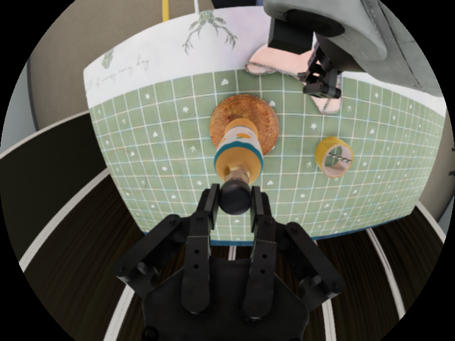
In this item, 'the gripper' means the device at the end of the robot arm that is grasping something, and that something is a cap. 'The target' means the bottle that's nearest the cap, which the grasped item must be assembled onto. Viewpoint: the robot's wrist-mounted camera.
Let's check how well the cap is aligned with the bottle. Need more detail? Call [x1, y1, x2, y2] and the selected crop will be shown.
[190, 150, 290, 250]
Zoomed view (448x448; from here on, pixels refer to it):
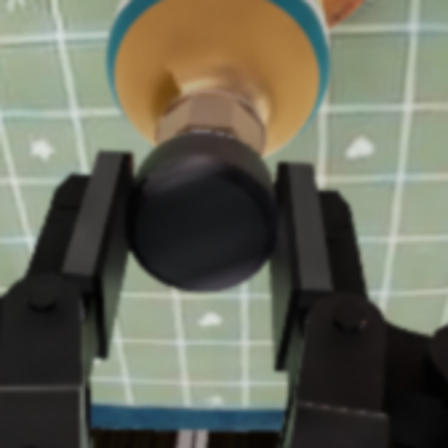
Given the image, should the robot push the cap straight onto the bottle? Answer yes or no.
No. Tilt the cap's tail end 10° further from the camera, pivoting on its leading end. Then slide it straight on.
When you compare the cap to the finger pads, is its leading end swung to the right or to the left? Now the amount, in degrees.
1° right
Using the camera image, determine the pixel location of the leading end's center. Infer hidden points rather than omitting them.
[204, 192]
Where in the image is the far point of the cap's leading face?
[198, 249]
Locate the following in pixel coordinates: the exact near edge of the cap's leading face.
[210, 128]
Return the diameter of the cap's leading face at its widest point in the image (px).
139
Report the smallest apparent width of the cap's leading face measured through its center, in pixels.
121
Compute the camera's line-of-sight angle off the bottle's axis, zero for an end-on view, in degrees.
36
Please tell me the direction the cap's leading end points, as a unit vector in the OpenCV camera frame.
[0.09, -0.34, 0.94]
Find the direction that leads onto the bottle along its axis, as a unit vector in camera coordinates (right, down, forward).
[0.11, -0.50, 0.86]
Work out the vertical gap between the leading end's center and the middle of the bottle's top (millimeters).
7.9
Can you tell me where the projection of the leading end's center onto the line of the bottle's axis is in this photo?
[205, 191]
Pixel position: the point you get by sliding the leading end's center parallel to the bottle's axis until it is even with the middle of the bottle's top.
[206, 170]
